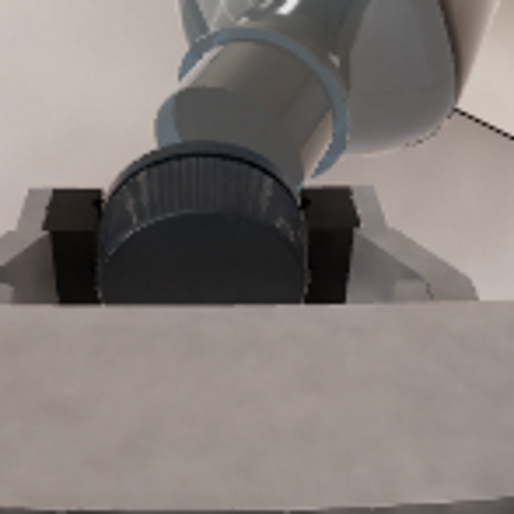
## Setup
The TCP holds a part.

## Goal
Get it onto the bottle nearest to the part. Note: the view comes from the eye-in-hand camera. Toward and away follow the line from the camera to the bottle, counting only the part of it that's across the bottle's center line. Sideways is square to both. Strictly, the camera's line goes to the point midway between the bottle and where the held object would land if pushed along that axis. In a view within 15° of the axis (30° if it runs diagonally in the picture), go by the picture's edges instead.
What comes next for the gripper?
Swing the part's rear end 22° left and 16° away from the camera, pivoting on its leading end. Move the part 3.5 mm left and 6.6 mm toward the camera. Then slide it straight on.
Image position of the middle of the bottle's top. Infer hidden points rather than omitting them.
(226, 155)
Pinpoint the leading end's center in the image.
(201, 222)
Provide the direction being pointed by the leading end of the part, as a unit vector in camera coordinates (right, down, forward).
[0.00, -0.63, 0.77]
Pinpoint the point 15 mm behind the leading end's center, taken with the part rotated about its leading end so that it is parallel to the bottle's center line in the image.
(165, 274)
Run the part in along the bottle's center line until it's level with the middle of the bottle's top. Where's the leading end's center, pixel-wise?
(228, 183)
